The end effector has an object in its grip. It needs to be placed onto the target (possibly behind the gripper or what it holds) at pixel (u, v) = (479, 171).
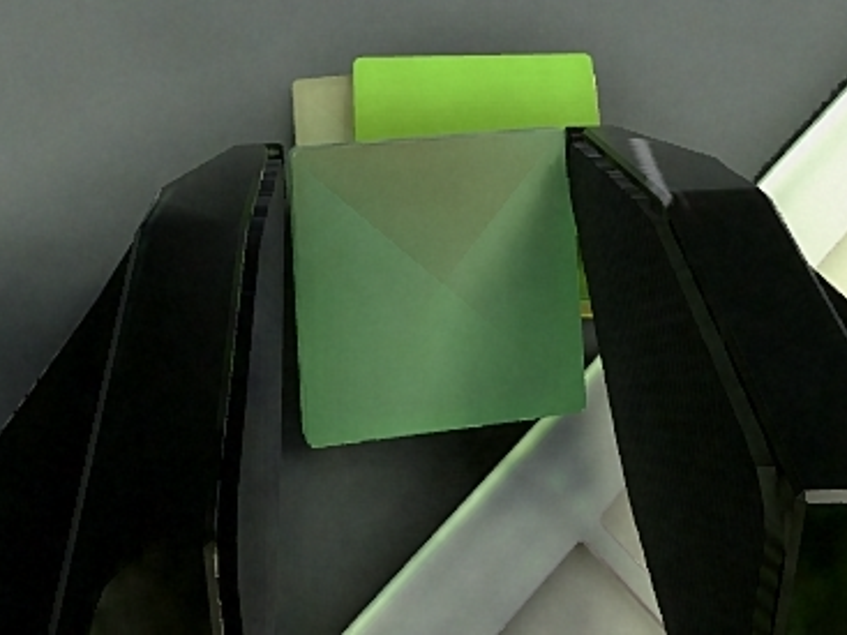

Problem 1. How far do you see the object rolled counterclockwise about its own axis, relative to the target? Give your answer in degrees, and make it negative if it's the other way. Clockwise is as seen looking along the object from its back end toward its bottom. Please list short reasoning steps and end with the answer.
Across its bottom, its midline runs from (425, 135) to (442, 419)
Matched to the target, that would run from (436, 135) to (431, 420)
So it's rolled about 4° counterclockwise
So: 4
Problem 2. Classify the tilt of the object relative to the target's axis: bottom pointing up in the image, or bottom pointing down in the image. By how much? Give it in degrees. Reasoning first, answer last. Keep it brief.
Bottom at (433, 276)
10 mm back along its center line: (462, 300)
If it were straight, that would be at (439, 255)
The difference has a component of 42.9 px down in the image
At about 11.77 px/mm, that's 42.9 / 11.77 = 3.6 mm
Its back end leans asin(3.6 / 10) = 21° that way, so its bottom points up in the image
So: Up, 21°
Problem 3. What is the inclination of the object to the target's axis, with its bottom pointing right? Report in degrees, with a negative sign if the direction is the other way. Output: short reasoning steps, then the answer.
Bottom at (433, 276)
10 mm back along its center line: (462, 300)
If it were straight, that would be at (439, 255)
The difference has a component of 22.1 px right
At about 11.53 px/mm, that's 22.1 / 11.53 = 1.9 mm
Its back end leans asin(1.9 / 10) = 11° that way, so its bottom points left
So: -11
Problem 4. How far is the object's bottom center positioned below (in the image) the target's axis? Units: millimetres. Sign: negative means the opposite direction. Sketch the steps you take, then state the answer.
Bottom at (433, 276), target at (479, 171)
Gap along the axis ≈ 8.8 mm
Pushed straight on, it lands at (429, 292)
Its miss has a component of 120.2 px down in the image
Scale that way ≈ 9.64 px/mm
Offset = 120.2 / 9.64 = 12.5 mm
So: 12.5
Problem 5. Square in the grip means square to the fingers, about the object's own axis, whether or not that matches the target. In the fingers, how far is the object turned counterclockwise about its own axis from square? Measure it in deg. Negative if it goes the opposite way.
3
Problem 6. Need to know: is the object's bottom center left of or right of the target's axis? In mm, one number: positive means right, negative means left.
-5.6
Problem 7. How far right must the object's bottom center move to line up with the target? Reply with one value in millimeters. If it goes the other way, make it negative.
5.6
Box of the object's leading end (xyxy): [286, 125, 575, 437]
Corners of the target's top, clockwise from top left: (351, 55), (593, 51), (619, 299), (354, 304)
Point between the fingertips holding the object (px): (430, 165)
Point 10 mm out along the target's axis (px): (488, 145)
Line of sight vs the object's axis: 18°
